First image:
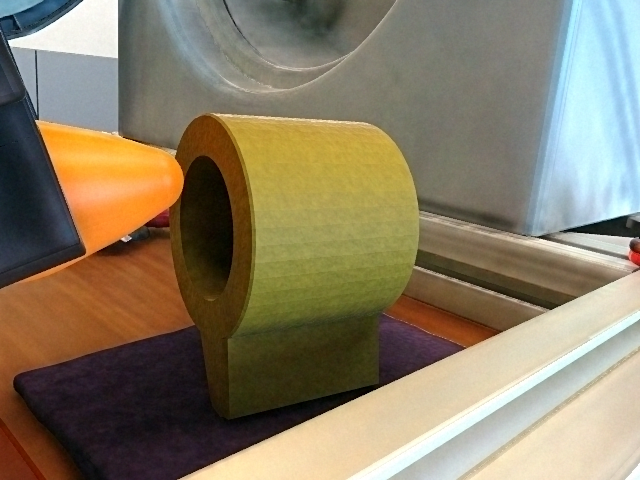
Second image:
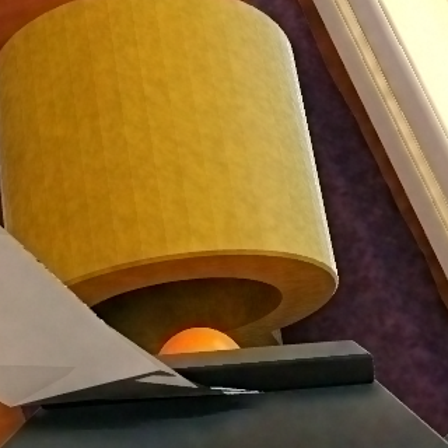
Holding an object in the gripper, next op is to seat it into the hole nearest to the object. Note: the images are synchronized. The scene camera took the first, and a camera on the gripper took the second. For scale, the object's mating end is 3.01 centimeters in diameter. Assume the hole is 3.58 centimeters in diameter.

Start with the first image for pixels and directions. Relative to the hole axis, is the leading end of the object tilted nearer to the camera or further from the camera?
Nearer
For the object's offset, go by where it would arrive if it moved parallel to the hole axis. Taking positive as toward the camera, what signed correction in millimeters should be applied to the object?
-5.2 mm
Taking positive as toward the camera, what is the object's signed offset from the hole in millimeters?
+5.2 mm
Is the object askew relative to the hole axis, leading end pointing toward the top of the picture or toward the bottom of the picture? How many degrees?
Up, 8.6°
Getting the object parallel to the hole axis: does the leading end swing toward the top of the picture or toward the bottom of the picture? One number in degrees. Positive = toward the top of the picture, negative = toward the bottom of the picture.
-8.6
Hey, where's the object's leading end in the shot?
(182, 175)
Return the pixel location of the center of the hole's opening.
(203, 228)
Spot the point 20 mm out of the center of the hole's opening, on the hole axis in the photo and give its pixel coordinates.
(120, 232)
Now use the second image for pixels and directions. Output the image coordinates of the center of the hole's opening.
(181, 313)
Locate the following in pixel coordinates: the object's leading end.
(194, 328)
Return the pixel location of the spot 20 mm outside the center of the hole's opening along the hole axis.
(198, 426)
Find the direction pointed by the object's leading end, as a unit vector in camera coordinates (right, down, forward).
[-0.14, -0.99, 0.10]
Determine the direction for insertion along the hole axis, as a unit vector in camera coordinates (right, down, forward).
[-0.17, -0.95, 0.26]
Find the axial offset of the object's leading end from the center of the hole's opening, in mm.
6.8 mm
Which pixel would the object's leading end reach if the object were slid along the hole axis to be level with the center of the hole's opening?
(188, 287)
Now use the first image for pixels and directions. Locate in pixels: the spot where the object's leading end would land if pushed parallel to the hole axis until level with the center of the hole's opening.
(209, 175)
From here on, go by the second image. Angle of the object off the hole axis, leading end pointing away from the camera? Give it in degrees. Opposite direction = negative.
-9.2
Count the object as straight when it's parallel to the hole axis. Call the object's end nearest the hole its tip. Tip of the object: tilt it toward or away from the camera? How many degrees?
Away, 9.2°
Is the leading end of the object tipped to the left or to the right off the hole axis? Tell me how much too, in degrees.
Right, 1.3°
